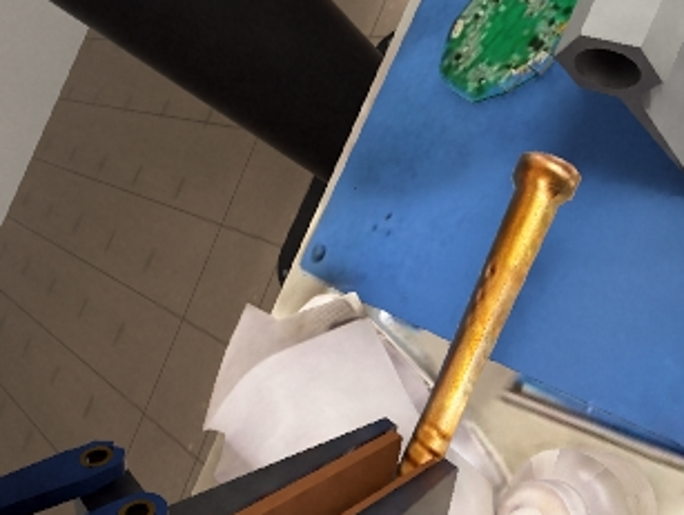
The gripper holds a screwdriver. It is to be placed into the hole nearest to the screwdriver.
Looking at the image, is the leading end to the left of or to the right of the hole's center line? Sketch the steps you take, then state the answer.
Leading end at [552, 161], hole at [606, 69]
Gap along the axis ≈ 24.1 mm
Pushed straight in, it lands at [595, 65]
Its miss has a component of 12.4 px to the left
Scale that way ≈ 4.42 px/mm
Offset = 12.4 / 4.42 = 2.8 mm
Final answer: left
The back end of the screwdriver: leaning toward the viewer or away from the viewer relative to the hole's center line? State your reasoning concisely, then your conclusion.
If it were straight, the screwdriver would be seen about 70° from end-on
It's seen about 77° from end-on
Its back end leans 77 - 70 = 7° away from the viewer, so its leading end points toward the viewer
Final answer: away
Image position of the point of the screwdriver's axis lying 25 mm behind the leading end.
[508, 261]
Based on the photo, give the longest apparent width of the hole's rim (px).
69
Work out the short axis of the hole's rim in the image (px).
37
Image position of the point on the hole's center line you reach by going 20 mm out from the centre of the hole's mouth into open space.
[571, 149]
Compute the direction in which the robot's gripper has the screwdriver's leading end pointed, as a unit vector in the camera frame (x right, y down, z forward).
[0.38, -0.92, -0.13]
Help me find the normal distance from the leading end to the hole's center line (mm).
2.8
